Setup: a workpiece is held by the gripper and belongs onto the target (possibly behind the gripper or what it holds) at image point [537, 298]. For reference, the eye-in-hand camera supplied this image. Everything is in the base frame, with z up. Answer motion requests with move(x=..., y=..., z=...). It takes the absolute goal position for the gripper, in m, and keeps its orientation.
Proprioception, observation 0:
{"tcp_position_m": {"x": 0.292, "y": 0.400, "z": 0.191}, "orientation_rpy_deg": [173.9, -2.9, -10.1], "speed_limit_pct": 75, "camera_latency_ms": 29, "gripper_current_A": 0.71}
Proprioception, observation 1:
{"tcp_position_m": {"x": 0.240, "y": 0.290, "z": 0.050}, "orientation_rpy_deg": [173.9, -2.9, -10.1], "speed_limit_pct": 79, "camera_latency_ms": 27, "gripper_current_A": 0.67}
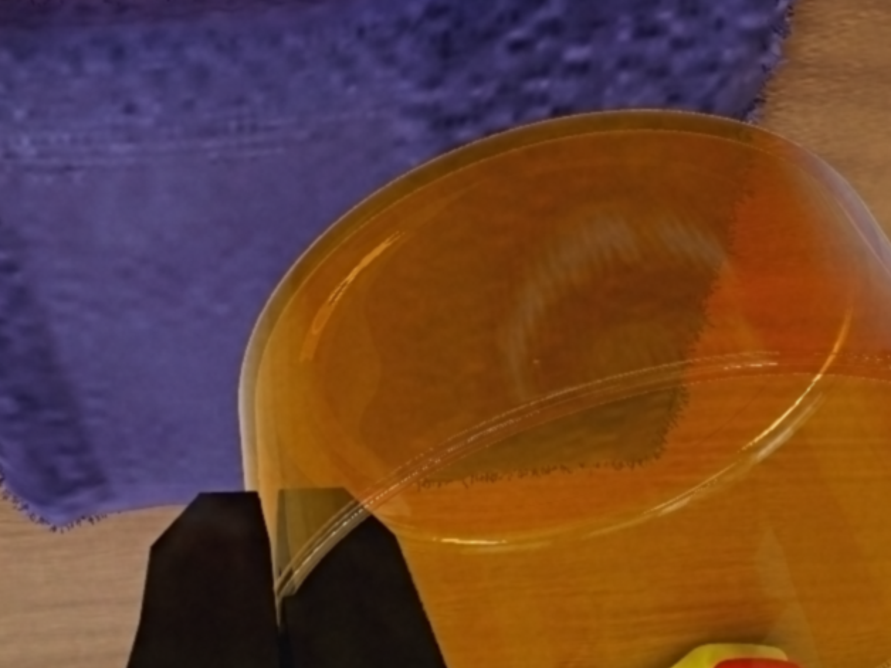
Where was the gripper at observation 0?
{"x": 0.292, "y": 0.400, "z": 0.191}
